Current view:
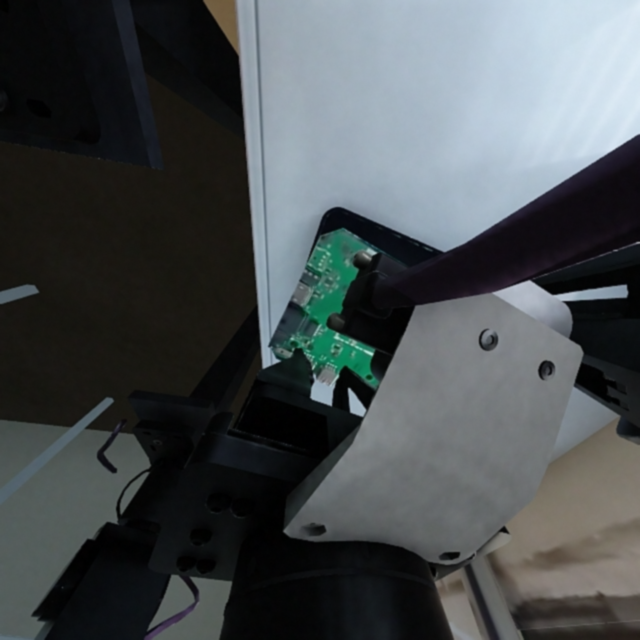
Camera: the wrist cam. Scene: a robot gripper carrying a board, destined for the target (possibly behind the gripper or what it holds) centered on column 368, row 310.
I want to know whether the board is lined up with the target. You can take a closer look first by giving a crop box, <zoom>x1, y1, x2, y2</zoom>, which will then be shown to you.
<zoom>230, 90, 610, 470</zoom>
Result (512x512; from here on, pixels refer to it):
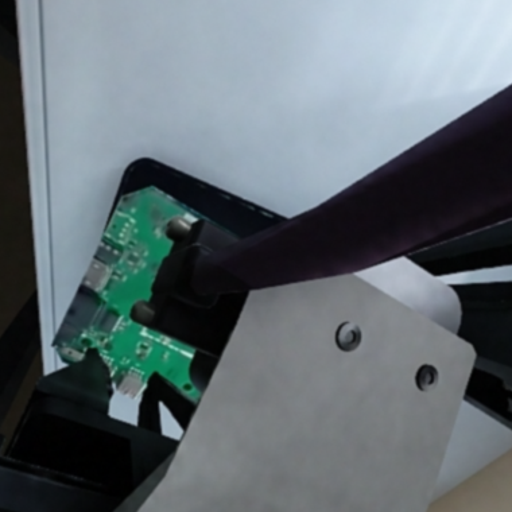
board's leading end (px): (170, 317)
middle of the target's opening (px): (186, 296)
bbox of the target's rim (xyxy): [70, 153, 337, 386]
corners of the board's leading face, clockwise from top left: (132, 174), (306, 277), (196, 414), (46, 354)
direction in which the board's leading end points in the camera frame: [-0.03, -0.39, 0.92]
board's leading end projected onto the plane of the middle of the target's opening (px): (168, 307)
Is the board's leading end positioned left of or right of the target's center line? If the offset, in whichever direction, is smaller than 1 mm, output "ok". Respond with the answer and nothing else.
left
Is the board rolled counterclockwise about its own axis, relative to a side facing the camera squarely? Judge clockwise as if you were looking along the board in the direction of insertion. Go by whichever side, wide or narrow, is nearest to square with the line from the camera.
yes
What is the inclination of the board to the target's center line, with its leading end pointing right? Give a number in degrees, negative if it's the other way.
-7
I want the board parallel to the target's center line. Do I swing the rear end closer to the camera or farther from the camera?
farther
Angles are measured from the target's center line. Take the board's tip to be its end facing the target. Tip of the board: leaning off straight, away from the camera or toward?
Away
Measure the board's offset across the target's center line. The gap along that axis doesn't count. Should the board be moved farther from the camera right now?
No
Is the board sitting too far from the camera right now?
Yes
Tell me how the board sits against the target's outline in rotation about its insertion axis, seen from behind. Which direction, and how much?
Clockwise, 7 degrees
